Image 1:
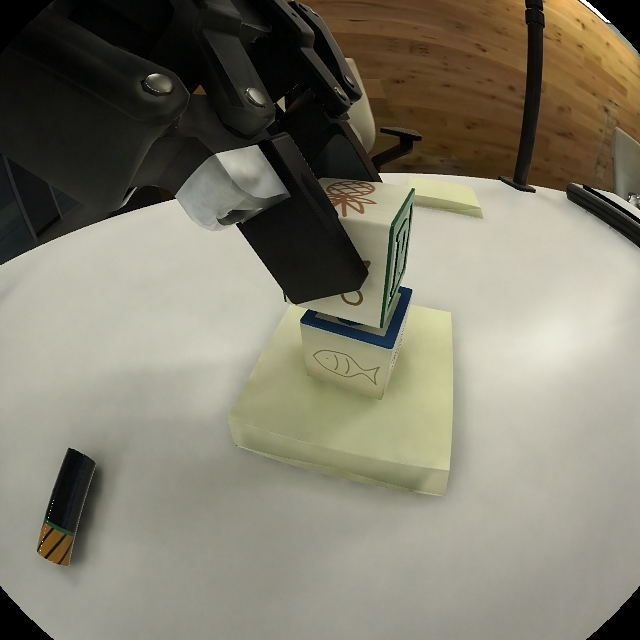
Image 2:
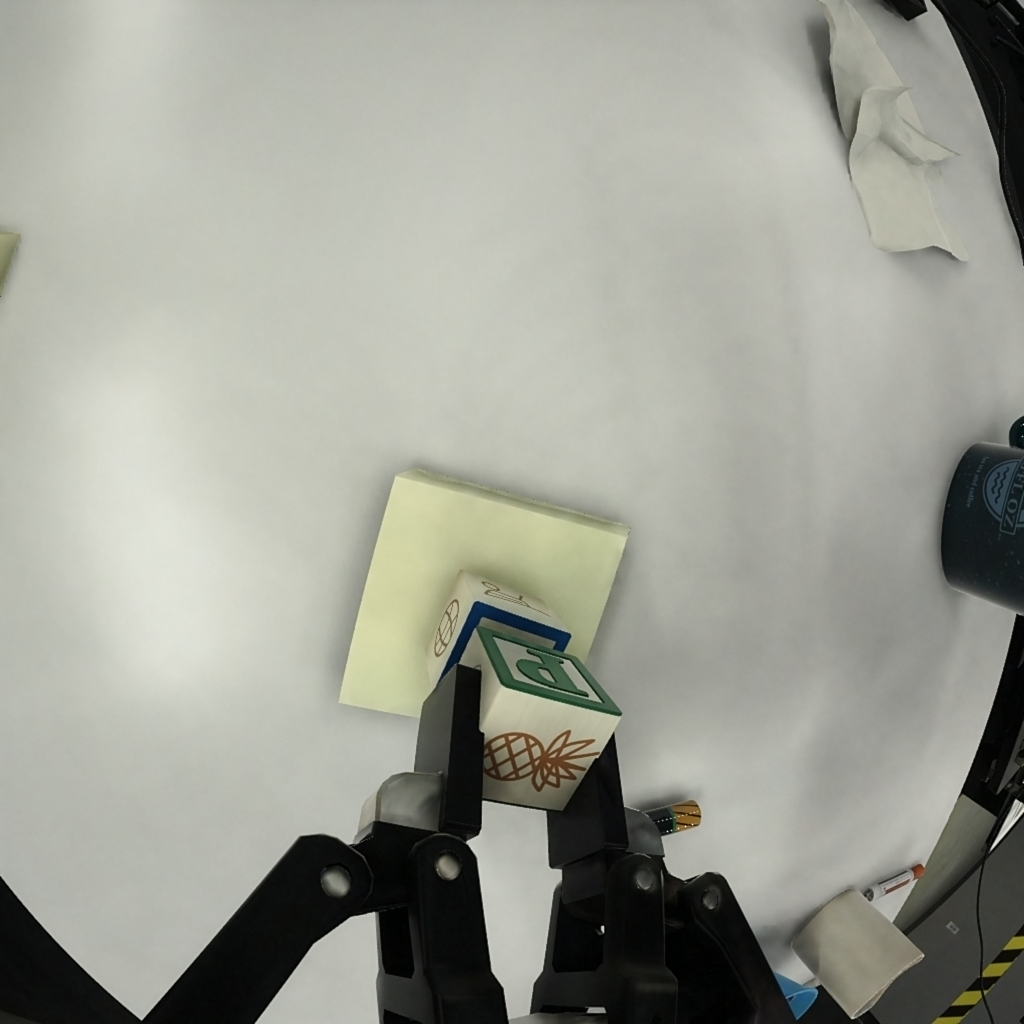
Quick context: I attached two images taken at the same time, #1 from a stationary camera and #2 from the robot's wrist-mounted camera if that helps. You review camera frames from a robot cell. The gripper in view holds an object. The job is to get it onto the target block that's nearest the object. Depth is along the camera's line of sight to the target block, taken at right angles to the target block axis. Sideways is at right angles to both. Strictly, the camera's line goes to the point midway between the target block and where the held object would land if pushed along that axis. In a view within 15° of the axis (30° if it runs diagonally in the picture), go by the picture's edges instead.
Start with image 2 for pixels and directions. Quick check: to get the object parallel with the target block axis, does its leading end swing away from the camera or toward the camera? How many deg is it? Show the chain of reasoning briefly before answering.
Leading end at (505, 689)
20 mm back along its center line: (525, 732)
If it were straight, that would be at (524, 731)
The difference has a component of 0.6 px away from the camera
At about 3.41 px/mm, that's 0.6 / 3.41 = 0.2 mm
Its tail end leans asin(0.2 / 20) = 1° that way, so its leading end points toward the camera
Answer: Away, 1°

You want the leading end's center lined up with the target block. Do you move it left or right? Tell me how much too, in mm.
Right, 2.2 mm

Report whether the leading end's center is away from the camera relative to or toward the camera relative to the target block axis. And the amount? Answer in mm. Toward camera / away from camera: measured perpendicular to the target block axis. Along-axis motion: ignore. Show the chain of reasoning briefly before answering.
Image 2: leading end at (505, 689), target block at (503, 665)
Image 1: leading end at (349, 286), target block at (360, 303)
Let g be the gap along the axis, d the offset away from image 2's camera, and s the offset to the right in image 2
s ≈ -2.2 mm
In image 2 it looks 5.8 mm out along the axis: 0.5 g + 0.86 d + 0.01 s = 5.8
In image 1 it looks 5.3 mm out along the axis: 0.77 g - 0.31 d - 0.56 s = 5.3
Solving: g = 6.5 mm, d = 3.0 mm
Answer: Away, 3.0 mm
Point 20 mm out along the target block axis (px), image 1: (363, 249)
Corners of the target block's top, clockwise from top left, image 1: (335, 270), (413, 288), (393, 348), (298, 321)
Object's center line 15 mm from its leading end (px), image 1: (349, 243)
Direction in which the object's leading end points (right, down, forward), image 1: [0.06, 0.72, 0.69]
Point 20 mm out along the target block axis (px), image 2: (521, 703)
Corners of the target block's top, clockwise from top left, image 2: (475, 600), (573, 633), (528, 722), (432, 696)
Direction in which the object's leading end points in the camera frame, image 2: [-0.24, -0.19, 0.95]
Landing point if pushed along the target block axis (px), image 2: (499, 678)
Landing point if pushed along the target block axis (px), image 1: (349, 302)

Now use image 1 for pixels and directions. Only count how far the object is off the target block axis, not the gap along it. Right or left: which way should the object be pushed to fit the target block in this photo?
It should be pushed to the right.

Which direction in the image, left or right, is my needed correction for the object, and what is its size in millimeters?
Right, 3.7 mm

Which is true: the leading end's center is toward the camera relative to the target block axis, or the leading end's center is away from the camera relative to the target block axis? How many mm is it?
Away, 0.6 mm
